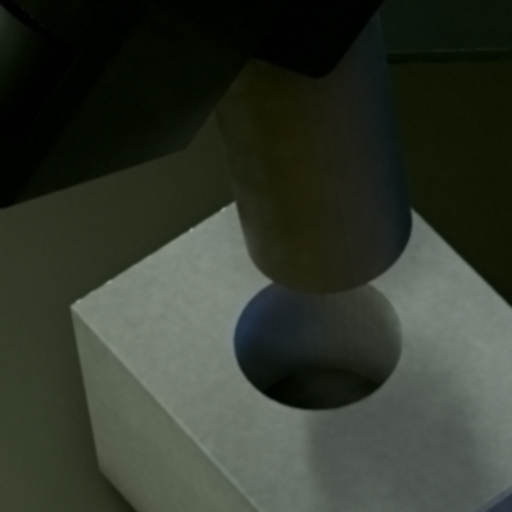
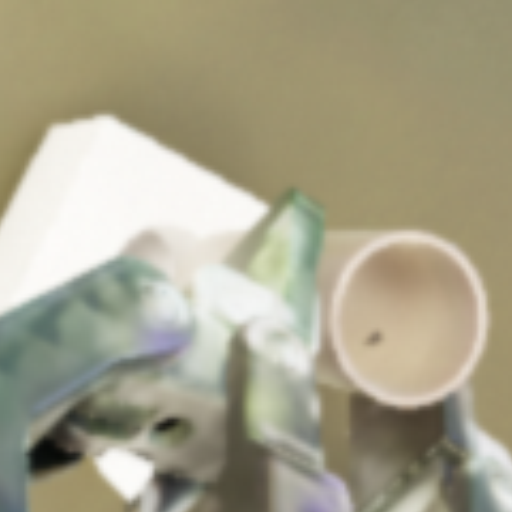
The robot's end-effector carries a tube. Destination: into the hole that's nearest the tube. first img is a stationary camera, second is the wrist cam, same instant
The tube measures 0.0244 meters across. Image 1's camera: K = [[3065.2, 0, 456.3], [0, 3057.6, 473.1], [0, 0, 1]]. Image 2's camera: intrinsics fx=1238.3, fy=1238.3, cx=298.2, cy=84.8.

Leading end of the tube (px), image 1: (328, 228)
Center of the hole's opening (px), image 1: (318, 339)
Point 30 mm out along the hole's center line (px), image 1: (311, 222)
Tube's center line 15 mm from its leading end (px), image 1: (315, 160)
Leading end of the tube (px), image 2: (229, 289)
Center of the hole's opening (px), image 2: (165, 281)
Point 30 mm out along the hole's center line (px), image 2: (215, 289)
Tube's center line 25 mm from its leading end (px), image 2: (267, 295)
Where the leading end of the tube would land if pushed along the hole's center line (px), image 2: (176, 281)
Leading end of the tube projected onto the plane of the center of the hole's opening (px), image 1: (334, 346)
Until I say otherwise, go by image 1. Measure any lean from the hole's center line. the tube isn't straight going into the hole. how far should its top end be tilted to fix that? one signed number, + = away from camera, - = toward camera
-4°
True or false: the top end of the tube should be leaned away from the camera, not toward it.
False
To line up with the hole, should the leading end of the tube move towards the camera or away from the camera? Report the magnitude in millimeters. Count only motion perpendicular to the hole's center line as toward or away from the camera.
2 mm away
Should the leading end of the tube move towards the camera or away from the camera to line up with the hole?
Away
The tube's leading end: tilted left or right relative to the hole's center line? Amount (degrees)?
5° right
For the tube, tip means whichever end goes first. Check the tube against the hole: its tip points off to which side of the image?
Right
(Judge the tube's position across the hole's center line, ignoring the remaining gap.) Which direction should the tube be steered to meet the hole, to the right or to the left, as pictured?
It should be steered to the left.
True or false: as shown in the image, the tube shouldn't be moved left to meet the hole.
False
